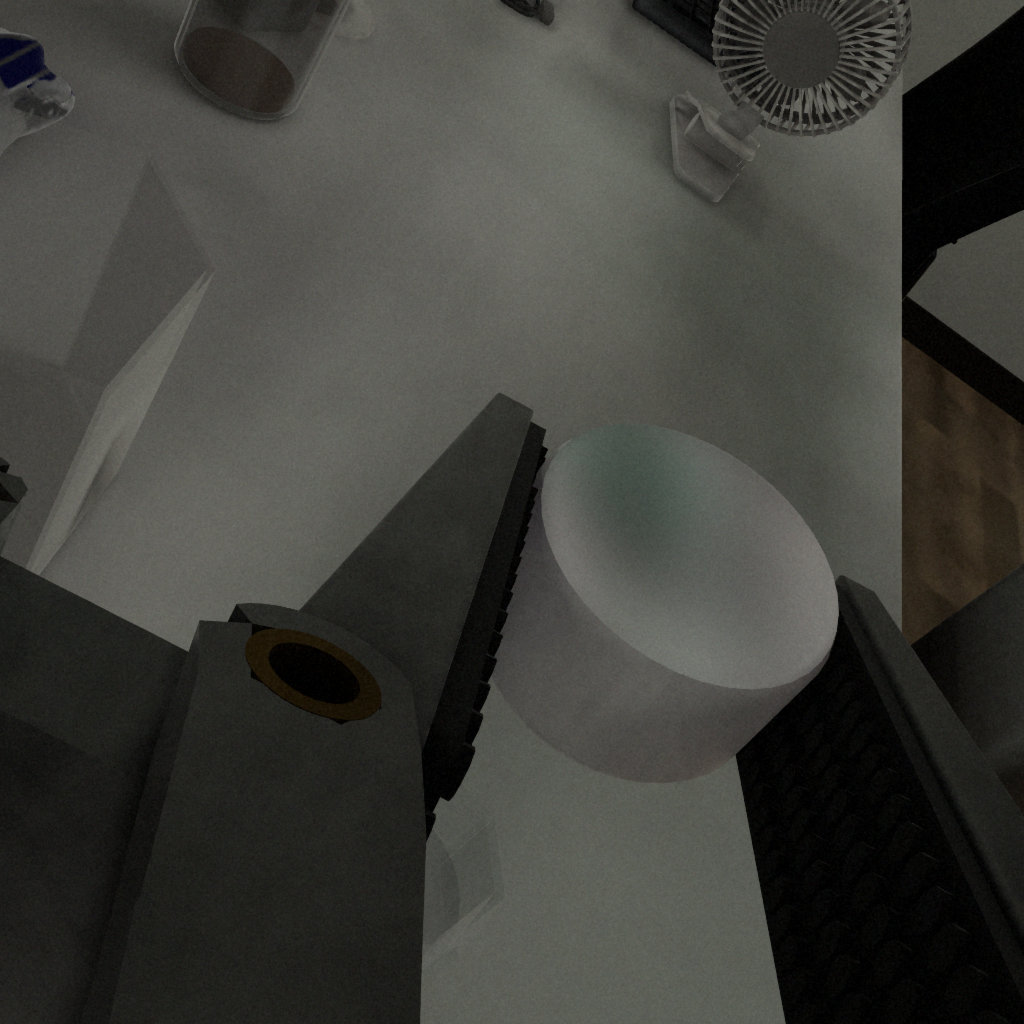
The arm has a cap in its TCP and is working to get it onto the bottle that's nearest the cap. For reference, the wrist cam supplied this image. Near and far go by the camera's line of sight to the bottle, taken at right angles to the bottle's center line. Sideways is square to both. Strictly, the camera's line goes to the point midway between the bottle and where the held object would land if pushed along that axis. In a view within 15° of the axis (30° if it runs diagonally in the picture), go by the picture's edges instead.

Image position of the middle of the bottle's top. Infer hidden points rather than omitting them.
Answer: (406, 848)

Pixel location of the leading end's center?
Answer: (611, 650)

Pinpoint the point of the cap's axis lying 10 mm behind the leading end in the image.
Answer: (654, 596)

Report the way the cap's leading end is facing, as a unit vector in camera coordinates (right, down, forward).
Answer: [-0.38, 0.63, 0.68]

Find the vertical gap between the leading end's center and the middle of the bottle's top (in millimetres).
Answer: 37

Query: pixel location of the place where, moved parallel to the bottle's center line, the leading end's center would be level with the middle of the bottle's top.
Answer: (447, 803)

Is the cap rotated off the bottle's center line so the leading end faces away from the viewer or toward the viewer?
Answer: away

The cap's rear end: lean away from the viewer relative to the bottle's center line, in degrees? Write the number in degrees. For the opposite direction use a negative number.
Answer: -6

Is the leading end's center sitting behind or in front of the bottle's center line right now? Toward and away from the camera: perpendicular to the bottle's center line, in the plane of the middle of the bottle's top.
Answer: behind

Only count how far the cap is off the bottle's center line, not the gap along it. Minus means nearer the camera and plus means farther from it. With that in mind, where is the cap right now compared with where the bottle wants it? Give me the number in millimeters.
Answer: +9 mm

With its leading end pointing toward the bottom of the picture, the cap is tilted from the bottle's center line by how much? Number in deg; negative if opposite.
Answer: 6

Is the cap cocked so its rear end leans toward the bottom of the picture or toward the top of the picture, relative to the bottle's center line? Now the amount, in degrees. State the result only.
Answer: 6° up
